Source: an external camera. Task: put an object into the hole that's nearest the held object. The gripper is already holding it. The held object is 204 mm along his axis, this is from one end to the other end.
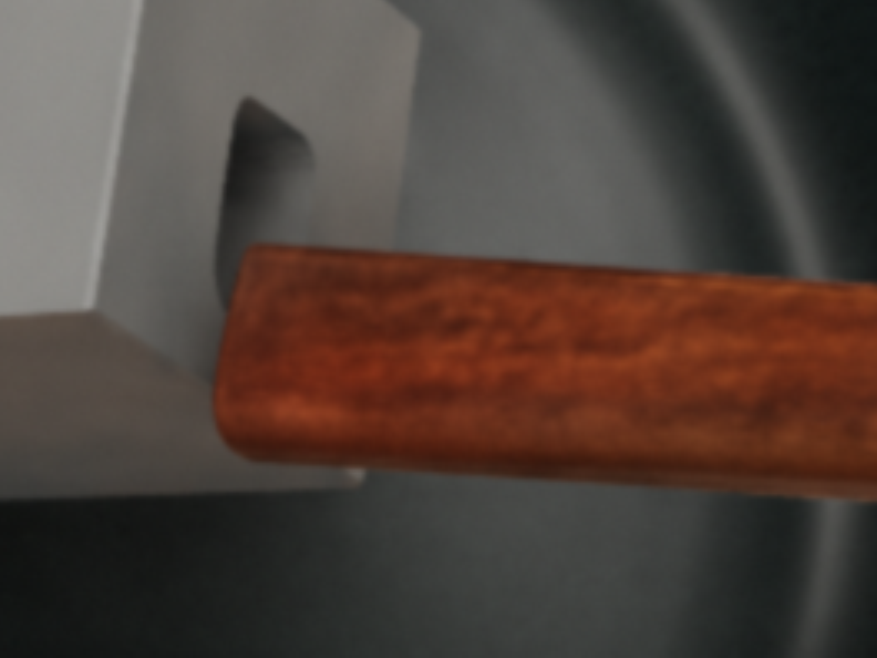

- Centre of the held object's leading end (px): [247, 354]
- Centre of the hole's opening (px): [264, 224]
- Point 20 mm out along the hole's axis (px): [471, 208]
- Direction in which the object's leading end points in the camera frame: [-0.81, 0.02, 0.58]
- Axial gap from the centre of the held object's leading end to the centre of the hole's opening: 5.2 mm
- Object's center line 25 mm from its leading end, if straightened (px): [521, 339]
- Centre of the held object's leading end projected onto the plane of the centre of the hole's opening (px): [194, 357]
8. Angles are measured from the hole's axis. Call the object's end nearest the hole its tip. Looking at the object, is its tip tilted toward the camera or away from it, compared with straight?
away
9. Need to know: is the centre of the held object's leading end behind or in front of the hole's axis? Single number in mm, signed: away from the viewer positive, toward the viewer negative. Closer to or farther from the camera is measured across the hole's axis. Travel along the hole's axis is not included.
-12.5
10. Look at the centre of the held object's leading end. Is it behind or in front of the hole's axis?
In front
